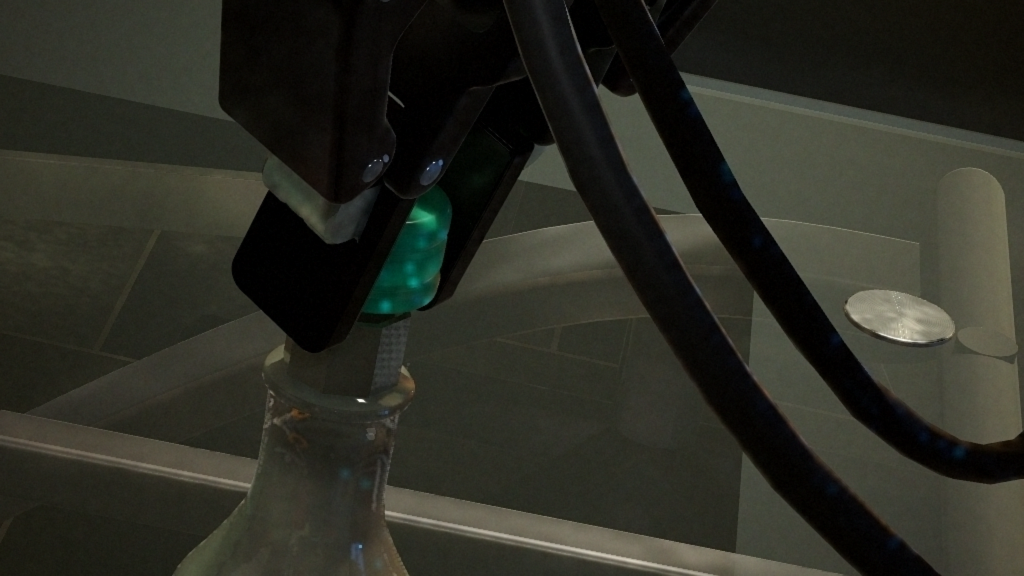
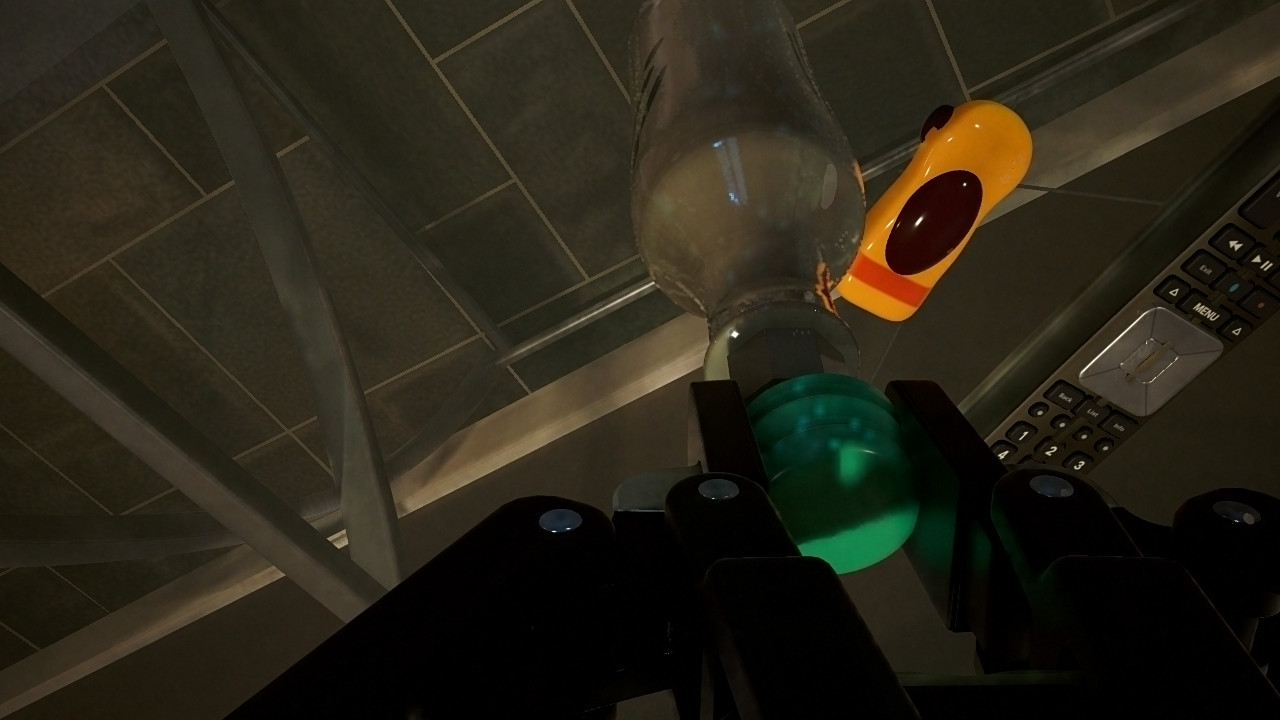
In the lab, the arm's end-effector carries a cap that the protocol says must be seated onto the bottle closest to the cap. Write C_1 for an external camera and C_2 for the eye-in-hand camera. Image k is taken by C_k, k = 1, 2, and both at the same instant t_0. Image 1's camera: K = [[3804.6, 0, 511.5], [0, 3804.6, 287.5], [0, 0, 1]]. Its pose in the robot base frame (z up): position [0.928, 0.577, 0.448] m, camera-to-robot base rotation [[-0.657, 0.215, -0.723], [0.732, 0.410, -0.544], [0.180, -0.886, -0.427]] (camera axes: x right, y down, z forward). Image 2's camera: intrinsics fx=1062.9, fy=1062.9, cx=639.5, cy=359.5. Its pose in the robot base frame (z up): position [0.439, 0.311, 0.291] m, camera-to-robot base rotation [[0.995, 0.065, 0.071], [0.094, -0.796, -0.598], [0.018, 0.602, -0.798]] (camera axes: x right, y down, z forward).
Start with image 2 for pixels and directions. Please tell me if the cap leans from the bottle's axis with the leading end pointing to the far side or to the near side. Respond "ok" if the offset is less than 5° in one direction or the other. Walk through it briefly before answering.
Leading end at (814, 439)
10 mm back along its center line: (825, 483)
If it were straight, that would be at (825, 485)
The difference has a component of 1.1 px to the near side
At about 4.96 px/mm, that's 1.1 / 4.96 = 0.2 mm
Its rear end leans asin(0.2 / 10) = 1° that way, so its leading end points to the far side
Final answer: ok
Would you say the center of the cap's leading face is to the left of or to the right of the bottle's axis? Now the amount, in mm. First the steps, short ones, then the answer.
Leading end at (814, 439), bottle at (793, 427)
Gap along the axis ≈ 5.7 mm
Pushed straight on, it lands at (809, 415)
Its miss has a component of 18.2 px right
Scale that way ≈ 6.42 px/mm
Offset = 18.2 / 6.42 = 2.8 mm
Final answer: 2.8 mm right
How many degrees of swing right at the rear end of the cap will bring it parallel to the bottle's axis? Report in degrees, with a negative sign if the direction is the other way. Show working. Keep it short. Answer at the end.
Leading end at (814, 439)
10 mm back along its center line: (825, 483)
If it were straight, that would be at (825, 485)
The difference has a component of 0.3 px right
At about 6.99 px/mm, that's 0.3 / 6.99 = 0.0 mm
Its rear end leans asin(0.0 / 10) = 0° that way
Final answer: 0
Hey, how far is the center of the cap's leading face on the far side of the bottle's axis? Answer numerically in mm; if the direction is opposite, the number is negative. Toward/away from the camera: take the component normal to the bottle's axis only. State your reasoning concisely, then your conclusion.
Image 2: leading end at (814, 439), bottle at (793, 427)
Image 1: leading end at (361, 278), bottle at (353, 299)
Let g be the gap along the axis, d the offset away from image 2's camera, and s the offset to the right in image 2
s ≈ 2.8 mm
In image 2 it looks 2.4 mm out along the axis: 0.66 g + 0.75 d - 0.01 s = 2.4
In image 1 it looks 0.8 mm across the axis (right is positive): -0.94 d - 0.34 s = 0.8
Solving: g = 5.8 mm, d = -1.9 mm
Final answer: -1.9
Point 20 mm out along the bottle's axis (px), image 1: (372, 194)
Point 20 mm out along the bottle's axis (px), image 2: (812, 518)
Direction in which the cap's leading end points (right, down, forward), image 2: [-0.02, -0.58, 0.81]
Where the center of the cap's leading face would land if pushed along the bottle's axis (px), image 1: (356, 308)
